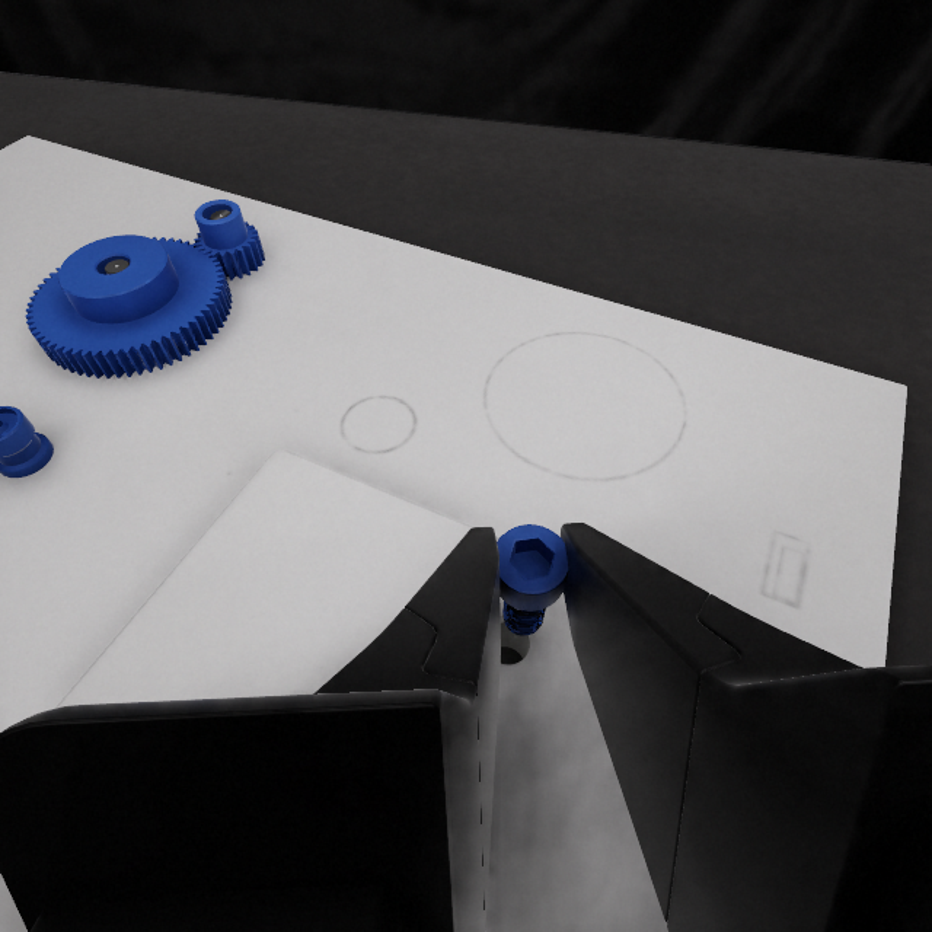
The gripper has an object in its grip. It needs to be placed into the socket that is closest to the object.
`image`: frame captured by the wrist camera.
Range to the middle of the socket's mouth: 13.6 cm
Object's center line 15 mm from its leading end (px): (527, 588)
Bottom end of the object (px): (522, 615)
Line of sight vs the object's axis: 20°
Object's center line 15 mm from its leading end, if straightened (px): (528, 582)
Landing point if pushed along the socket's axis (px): (521, 626)
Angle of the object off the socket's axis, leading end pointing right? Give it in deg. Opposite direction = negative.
0
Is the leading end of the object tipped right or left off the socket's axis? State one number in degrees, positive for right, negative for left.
0
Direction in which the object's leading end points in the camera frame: [0.03, 0.55, 0.84]
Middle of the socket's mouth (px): (507, 642)
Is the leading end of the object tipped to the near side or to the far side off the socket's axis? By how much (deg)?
Far side, 4°
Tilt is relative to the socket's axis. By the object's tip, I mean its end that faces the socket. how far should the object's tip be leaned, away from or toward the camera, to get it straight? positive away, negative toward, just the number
-4°
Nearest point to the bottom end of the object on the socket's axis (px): (509, 632)
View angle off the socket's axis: 22°
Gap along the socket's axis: 5.5 mm
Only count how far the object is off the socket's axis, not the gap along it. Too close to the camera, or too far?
Too far.
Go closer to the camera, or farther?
Closer.
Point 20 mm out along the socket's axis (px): (512, 601)
